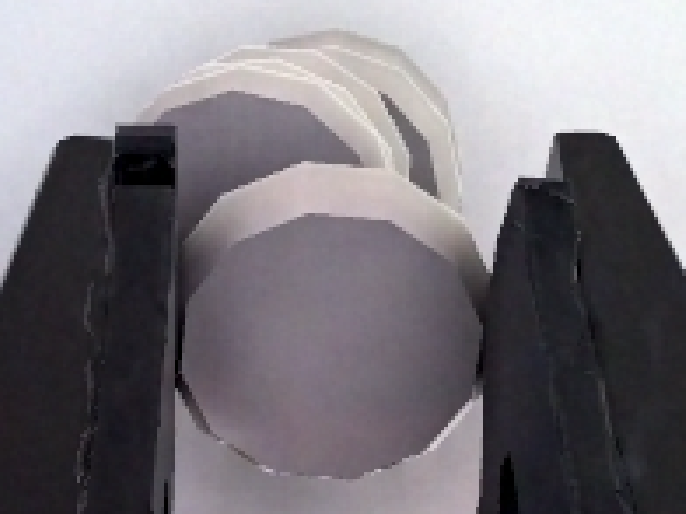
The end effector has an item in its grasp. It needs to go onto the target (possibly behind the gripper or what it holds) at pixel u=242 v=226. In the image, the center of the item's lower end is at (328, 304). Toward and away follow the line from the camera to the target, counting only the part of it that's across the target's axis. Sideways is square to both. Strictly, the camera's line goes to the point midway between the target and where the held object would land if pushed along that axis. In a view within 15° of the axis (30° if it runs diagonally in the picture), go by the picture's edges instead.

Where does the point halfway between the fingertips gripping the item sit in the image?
(335, 222)

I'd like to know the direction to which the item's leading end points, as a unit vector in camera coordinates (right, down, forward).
[-0.02, -0.36, 0.93]

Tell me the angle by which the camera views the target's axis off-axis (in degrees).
18

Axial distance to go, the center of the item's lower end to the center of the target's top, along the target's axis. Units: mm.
8 mm

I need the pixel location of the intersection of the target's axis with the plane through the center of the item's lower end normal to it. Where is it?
(215, 269)

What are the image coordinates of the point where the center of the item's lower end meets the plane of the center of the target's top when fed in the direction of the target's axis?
(348, 259)

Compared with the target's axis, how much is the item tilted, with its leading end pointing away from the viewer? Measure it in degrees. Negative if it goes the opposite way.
-6

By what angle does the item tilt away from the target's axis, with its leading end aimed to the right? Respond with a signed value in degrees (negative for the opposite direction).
-13

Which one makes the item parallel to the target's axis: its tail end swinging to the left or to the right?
left
